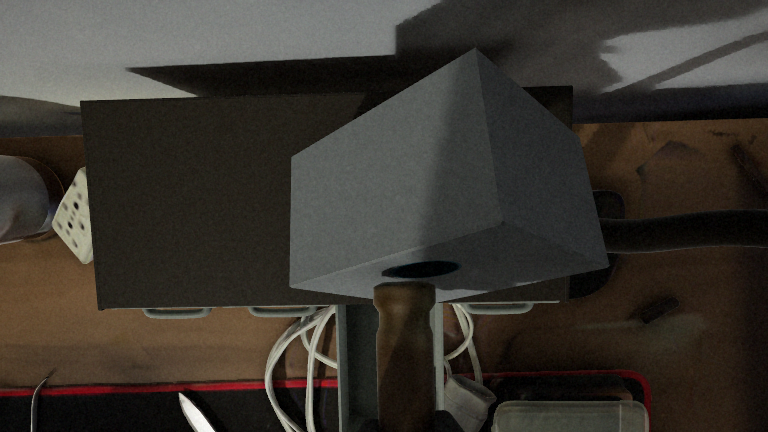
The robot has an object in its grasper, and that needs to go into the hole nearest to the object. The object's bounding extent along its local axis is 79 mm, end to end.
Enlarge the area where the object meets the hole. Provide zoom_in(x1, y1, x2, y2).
zoom_in(250, 172, 510, 432)
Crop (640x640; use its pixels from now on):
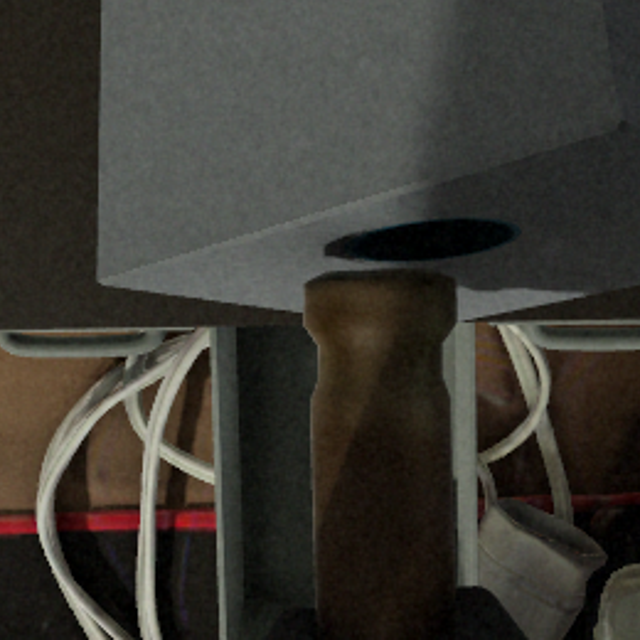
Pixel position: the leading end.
(379, 269)
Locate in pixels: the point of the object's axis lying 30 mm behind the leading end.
(397, 599)
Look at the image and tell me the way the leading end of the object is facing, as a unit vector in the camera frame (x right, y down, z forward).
[-0.05, -0.98, 0.17]
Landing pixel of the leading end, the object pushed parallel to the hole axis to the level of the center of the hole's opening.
(376, 239)
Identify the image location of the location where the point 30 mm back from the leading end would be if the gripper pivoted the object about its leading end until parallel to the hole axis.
(403, 609)
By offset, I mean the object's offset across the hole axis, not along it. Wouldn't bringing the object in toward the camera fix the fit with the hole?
No
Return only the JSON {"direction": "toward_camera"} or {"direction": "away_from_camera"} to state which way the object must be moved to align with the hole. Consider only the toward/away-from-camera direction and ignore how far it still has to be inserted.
{"direction": "away_from_camera"}
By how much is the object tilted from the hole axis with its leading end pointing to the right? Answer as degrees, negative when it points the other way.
+1.3
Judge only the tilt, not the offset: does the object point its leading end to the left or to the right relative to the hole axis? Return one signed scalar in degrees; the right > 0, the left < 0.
+1.3
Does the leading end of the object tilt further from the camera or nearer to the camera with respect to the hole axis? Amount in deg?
nearer, 10.8°
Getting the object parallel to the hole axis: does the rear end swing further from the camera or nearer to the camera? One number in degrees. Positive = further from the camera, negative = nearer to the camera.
-10.8
